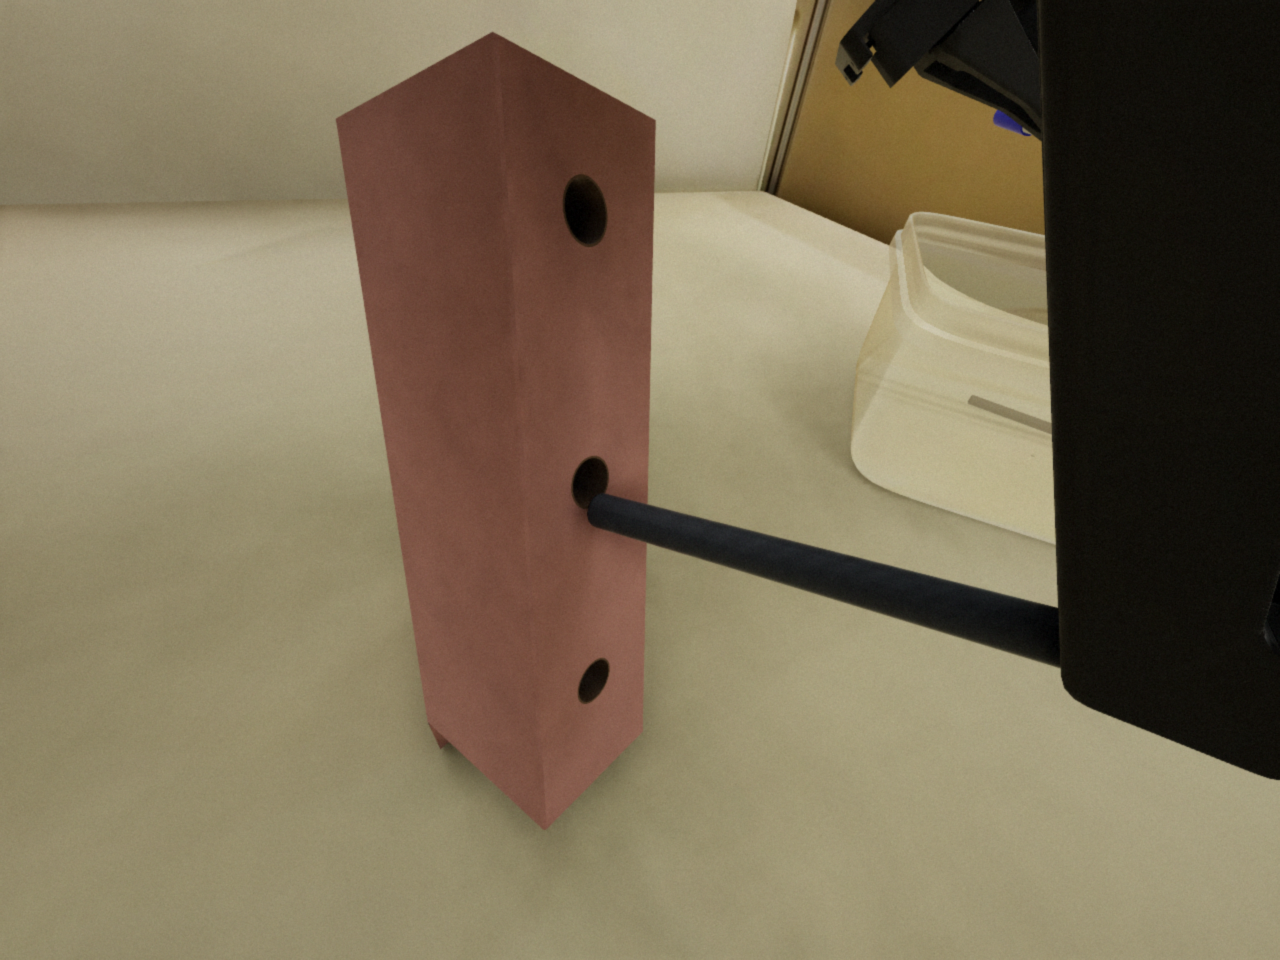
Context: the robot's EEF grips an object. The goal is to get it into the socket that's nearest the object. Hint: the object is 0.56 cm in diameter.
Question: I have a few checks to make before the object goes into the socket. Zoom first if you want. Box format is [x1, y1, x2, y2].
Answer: [480, 300, 760, 580]
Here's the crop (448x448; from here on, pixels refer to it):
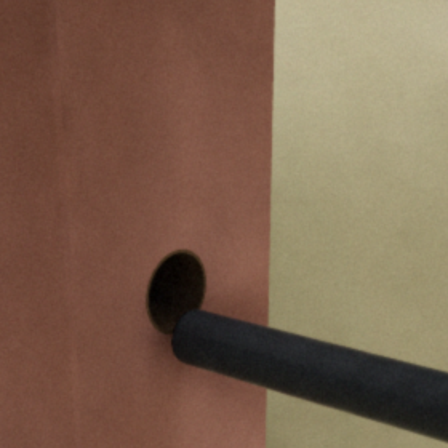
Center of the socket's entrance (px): (177, 291)
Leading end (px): (188, 335)
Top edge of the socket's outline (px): (189, 253)
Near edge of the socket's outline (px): (151, 283)
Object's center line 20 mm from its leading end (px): (370, 386)
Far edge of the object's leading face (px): (203, 339)
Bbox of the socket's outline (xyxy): [148, 252, 203, 330]
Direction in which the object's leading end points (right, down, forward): [-0.83, -0.18, 0.53]
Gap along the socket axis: 2.4 mm
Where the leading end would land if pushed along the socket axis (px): (171, 329)
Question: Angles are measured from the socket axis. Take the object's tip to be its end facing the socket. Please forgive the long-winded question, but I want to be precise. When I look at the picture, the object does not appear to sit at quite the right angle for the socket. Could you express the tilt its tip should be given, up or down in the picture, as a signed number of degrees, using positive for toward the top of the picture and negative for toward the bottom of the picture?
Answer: +2°
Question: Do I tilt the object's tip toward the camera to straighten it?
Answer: No.
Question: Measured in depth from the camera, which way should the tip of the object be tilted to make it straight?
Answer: Away from the camera
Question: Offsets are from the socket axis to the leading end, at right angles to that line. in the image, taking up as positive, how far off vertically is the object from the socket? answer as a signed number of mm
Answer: -3.8 mm
